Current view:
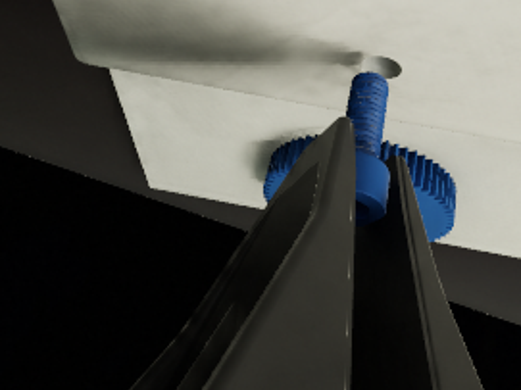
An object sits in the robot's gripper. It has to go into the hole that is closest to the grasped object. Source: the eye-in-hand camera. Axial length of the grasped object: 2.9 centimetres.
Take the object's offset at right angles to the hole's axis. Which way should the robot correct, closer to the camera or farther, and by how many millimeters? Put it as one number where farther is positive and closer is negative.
+3.0 mm
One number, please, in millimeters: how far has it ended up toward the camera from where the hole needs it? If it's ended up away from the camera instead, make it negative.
+3.0 mm
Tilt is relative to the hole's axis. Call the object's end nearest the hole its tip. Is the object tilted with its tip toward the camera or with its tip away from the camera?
It's tilted 8° with its tip away from the camera.
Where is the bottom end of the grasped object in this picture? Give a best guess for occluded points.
[370, 84]
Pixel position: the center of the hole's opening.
[381, 68]
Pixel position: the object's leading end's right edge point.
[389, 87]
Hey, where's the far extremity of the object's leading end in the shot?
[368, 96]
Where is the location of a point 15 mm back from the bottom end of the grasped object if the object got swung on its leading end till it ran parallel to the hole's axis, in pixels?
[358, 150]
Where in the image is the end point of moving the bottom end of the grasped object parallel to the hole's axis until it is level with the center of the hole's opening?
[374, 59]
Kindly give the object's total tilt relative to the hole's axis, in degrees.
8 degrees
